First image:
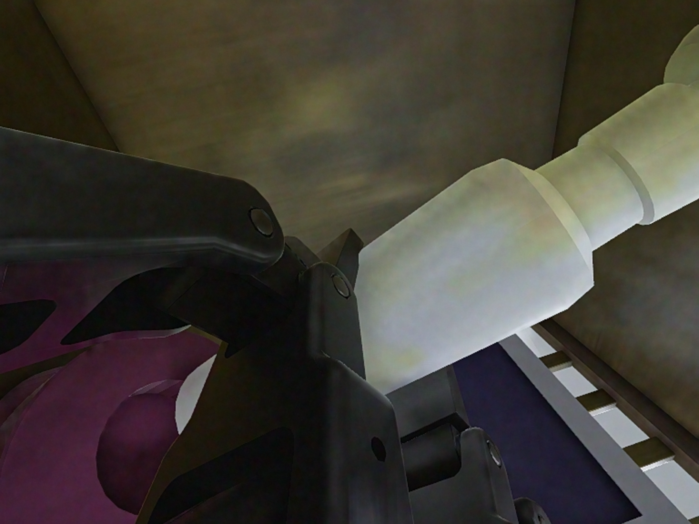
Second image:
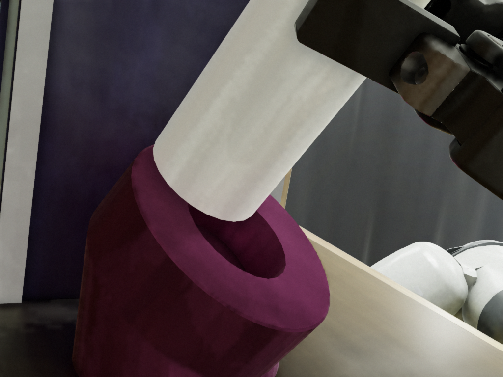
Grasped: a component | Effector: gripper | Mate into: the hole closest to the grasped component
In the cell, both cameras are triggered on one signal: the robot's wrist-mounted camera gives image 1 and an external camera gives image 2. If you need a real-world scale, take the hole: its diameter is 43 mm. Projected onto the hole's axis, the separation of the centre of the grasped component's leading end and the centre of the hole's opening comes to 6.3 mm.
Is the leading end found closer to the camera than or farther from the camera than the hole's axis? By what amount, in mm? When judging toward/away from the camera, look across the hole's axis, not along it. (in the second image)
farther, 1.1 mm
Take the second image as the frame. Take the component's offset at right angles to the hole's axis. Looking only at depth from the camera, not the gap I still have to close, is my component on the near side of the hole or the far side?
It's on the far side.
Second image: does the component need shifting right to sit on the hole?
yes
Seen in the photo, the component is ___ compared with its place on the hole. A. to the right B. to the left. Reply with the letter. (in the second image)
B
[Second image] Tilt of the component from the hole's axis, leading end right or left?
right
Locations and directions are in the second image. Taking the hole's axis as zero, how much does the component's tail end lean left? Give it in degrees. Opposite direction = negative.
3
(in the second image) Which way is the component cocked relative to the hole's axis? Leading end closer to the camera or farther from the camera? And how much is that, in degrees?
farther, 5 deg
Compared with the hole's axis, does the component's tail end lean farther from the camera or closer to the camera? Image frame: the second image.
closer
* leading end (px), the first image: (226, 409)
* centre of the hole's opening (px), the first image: (169, 440)
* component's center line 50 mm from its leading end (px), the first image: (314, 358)
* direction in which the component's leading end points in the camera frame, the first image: [-0.76, 0.53, 0.38]
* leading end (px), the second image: (205, 176)
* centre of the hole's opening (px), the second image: (237, 228)
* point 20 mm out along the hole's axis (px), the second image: (274, 189)
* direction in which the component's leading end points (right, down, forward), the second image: [-0.55, 0.68, 0.47]
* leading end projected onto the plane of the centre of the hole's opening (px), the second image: (194, 188)
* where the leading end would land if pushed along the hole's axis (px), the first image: (217, 413)
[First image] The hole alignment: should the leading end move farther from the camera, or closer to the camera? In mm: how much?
closer, 20.2 mm
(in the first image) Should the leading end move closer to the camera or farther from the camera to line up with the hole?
closer
